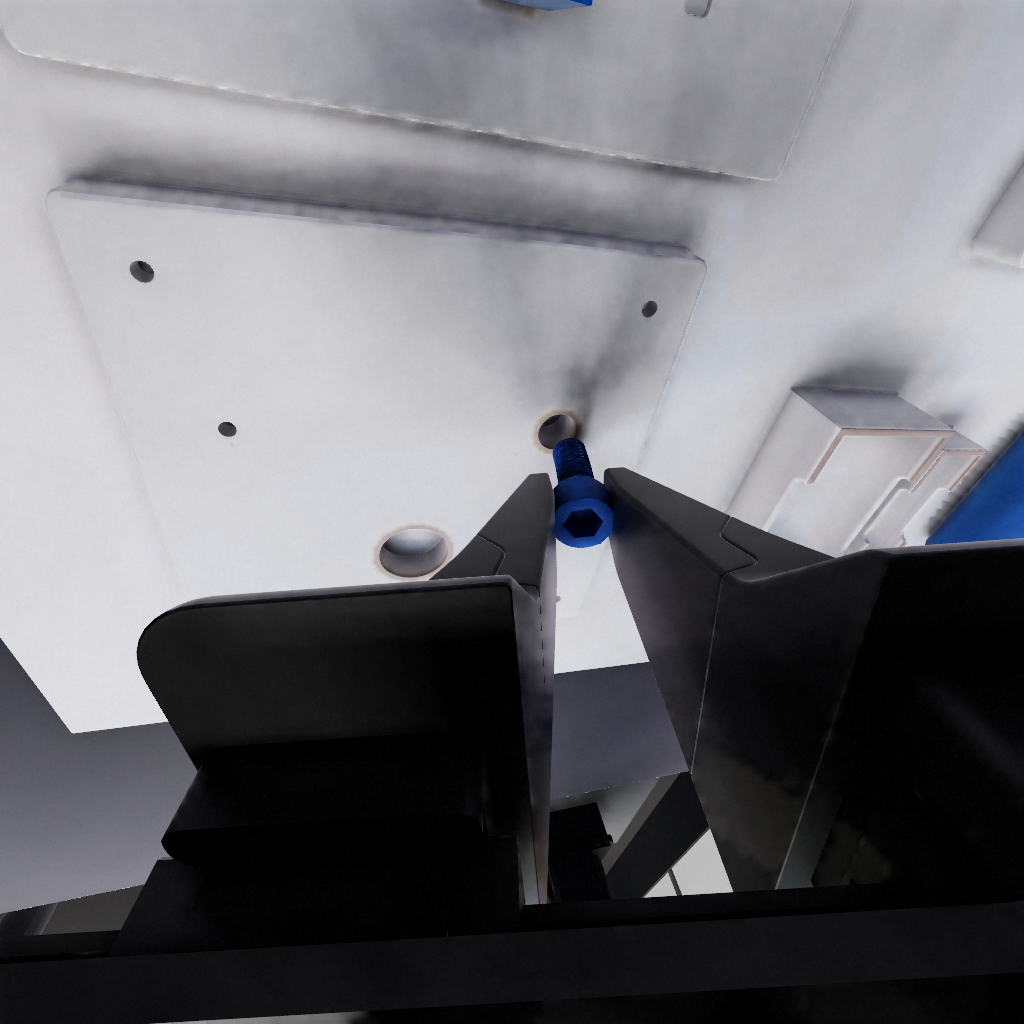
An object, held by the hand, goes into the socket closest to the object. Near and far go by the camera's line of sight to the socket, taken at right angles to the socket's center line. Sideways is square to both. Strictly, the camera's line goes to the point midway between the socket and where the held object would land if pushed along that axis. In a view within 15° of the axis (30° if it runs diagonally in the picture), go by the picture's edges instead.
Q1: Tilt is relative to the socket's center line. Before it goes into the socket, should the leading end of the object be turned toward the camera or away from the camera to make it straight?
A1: toward

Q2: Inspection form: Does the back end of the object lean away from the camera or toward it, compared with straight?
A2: The back end leans 11.2° toward the camera.

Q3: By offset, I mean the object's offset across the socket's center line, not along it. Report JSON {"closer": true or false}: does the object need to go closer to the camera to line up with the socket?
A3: {"closer": true}

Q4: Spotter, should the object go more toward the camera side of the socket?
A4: Yes

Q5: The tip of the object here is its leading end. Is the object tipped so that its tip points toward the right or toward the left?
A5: Its tip points toward the right.

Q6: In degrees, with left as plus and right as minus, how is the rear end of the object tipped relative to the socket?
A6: +8.5°

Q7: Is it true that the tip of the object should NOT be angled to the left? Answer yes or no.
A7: no
